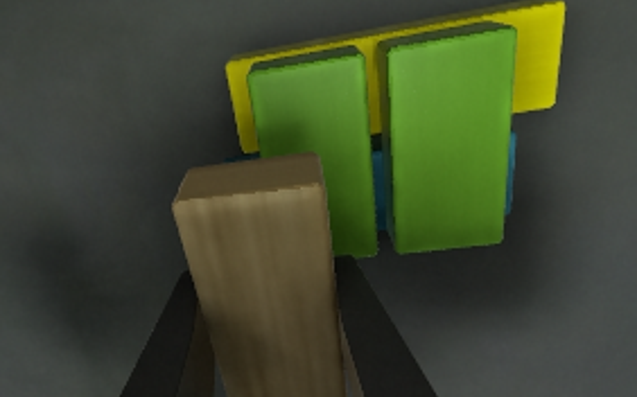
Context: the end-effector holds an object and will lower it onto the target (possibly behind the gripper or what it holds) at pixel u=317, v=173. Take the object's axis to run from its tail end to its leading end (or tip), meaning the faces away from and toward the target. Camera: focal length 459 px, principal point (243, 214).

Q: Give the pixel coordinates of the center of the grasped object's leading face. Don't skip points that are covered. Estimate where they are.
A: (272, 271)
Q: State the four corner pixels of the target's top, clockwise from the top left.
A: (243, 72), (366, 51), (380, 258), (279, 268)
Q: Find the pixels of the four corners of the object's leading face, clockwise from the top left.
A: (185, 166), (318, 147), (341, 356), (237, 363)
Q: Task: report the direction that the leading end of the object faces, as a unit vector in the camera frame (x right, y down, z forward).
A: [0.08, -0.50, 0.86]
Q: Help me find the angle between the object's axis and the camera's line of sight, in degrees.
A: 37
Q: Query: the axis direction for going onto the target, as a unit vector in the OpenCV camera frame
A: [0.09, -0.46, 0.88]
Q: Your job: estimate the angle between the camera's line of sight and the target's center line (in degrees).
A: 22
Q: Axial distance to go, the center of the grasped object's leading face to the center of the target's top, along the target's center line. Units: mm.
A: 25.1 mm
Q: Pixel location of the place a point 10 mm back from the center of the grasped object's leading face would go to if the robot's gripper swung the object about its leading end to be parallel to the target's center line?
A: (270, 299)
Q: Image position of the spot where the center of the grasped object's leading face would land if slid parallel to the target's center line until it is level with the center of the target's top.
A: (275, 219)
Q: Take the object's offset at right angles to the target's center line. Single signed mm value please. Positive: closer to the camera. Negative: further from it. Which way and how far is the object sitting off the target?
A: -13.1
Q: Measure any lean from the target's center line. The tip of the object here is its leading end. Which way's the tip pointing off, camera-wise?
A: Toward the camera.
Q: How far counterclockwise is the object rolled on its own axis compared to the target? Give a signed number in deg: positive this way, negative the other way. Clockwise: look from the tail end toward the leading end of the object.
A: 0
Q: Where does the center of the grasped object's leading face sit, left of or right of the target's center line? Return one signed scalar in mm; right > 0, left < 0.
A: -11.2
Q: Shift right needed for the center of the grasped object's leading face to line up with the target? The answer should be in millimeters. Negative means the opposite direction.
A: 11.2
